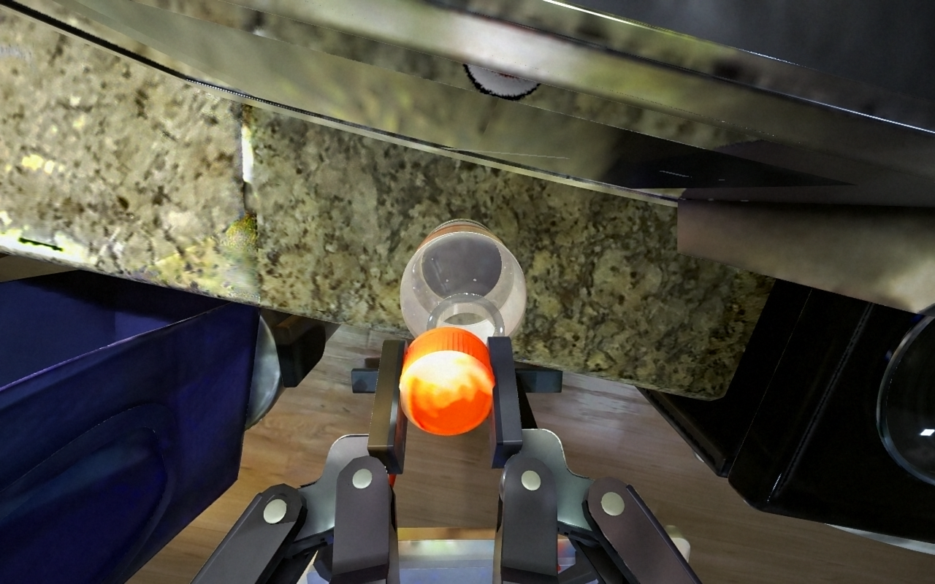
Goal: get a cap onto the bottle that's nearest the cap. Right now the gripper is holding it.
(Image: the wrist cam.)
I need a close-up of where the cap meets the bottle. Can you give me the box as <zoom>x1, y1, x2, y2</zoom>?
<zoom>370, 250, 590, 470</zoom>
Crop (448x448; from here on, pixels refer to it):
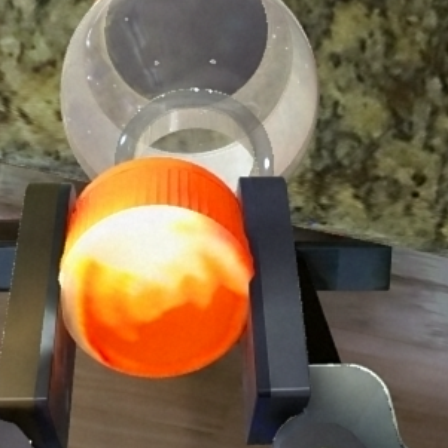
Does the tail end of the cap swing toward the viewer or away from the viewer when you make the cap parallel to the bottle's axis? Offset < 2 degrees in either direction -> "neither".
Toward
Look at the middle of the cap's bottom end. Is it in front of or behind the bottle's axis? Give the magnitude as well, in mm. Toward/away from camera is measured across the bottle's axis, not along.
0.2 mm in front
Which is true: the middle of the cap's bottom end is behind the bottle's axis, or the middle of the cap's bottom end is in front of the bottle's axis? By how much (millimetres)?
0.2 mm in front
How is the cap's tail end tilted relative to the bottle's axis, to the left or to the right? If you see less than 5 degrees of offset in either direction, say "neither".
neither
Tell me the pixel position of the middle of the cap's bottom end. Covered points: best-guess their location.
[157, 240]
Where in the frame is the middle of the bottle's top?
[194, 167]
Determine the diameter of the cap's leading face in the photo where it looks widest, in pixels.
181
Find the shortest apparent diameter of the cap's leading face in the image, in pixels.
160
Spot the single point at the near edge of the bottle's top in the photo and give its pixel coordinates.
[194, 89]
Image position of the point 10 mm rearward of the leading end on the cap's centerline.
[157, 273]
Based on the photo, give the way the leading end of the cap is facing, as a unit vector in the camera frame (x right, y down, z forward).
[-0.05, -0.31, 0.95]
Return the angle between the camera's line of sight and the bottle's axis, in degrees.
20
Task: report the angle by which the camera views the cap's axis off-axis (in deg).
29
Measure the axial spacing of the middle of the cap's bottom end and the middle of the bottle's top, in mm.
34.6
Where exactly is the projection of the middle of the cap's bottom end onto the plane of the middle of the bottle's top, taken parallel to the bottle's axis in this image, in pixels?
[161, 166]
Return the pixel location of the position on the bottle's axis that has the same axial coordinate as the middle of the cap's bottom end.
[198, 241]
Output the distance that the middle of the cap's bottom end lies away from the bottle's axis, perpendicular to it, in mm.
6.6
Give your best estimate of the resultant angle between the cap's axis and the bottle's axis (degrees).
4
